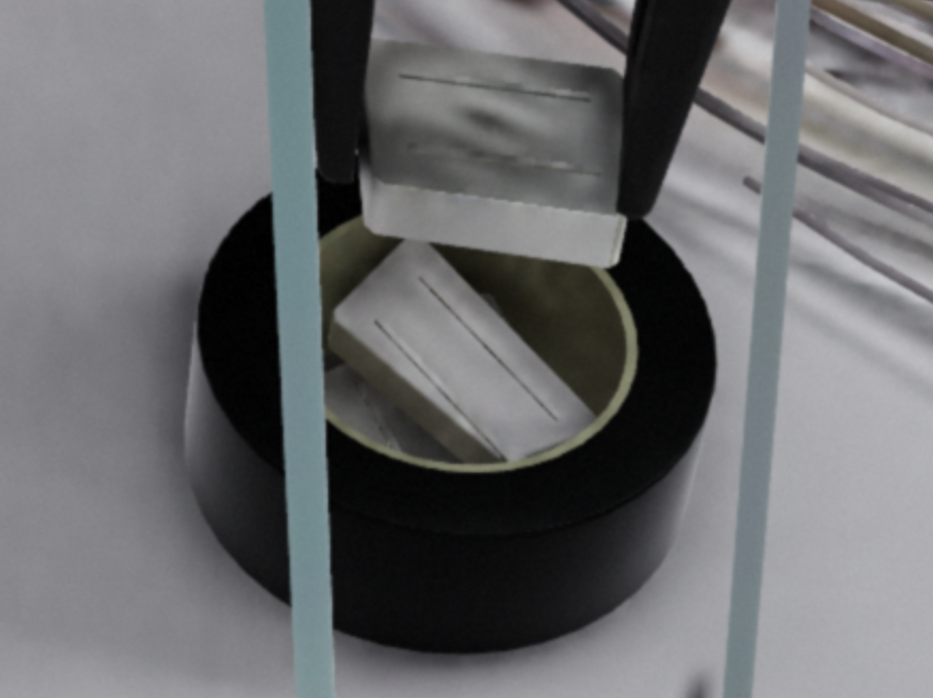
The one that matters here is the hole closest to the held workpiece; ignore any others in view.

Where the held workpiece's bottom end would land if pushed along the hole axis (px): (450, 367)
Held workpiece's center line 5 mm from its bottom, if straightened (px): (488, 146)
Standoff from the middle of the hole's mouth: 30 mm
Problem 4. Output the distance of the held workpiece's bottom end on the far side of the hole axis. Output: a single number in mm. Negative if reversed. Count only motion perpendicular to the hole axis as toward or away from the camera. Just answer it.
-5
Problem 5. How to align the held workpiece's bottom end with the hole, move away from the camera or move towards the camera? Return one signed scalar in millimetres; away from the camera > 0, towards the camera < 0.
5
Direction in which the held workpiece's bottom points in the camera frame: [-0.09, 0.61, 0.79]
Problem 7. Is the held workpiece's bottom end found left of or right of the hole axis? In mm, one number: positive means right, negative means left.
0
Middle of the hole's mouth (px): (458, 332)
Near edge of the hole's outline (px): (436, 461)
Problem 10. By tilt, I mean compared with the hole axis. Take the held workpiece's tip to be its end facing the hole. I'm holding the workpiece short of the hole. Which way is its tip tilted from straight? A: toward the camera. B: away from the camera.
B
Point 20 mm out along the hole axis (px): (479, 207)
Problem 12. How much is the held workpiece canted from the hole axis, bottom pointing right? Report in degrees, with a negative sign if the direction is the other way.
0.3
